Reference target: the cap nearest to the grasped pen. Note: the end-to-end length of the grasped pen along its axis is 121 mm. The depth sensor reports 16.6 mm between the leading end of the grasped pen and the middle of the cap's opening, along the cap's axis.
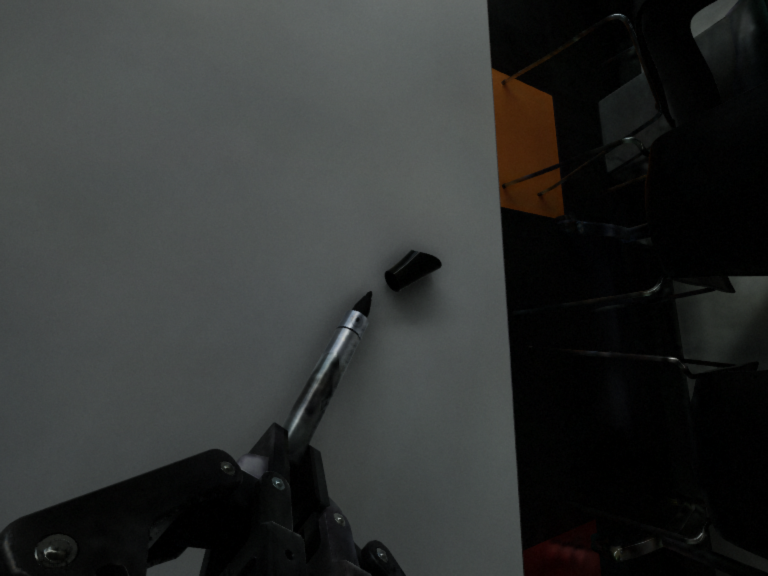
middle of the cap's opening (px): x=392, y=281
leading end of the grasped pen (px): x=371, y=291
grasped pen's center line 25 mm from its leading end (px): x=355, y=320
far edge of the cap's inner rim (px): x=388, y=283
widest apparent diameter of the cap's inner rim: 21 px
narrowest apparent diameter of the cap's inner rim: 10 px
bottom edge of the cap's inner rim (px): x=397, y=290
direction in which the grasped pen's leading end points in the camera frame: [0.34, -0.69, 0.64]
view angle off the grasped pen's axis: 52°
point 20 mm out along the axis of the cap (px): x=368, y=295
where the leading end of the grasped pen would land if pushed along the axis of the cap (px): x=390, y=279
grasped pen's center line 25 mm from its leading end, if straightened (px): x=339, y=310
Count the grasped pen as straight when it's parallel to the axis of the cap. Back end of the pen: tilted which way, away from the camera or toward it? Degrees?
Toward the camera, 17°
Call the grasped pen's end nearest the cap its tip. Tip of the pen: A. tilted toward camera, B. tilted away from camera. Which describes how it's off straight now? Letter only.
B
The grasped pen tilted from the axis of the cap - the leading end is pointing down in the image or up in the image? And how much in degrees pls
24° up
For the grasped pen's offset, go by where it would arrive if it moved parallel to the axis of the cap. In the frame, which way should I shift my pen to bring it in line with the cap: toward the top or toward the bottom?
bottom
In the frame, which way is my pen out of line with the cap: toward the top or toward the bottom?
top
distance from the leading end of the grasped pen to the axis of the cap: 2 mm
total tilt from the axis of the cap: 29°
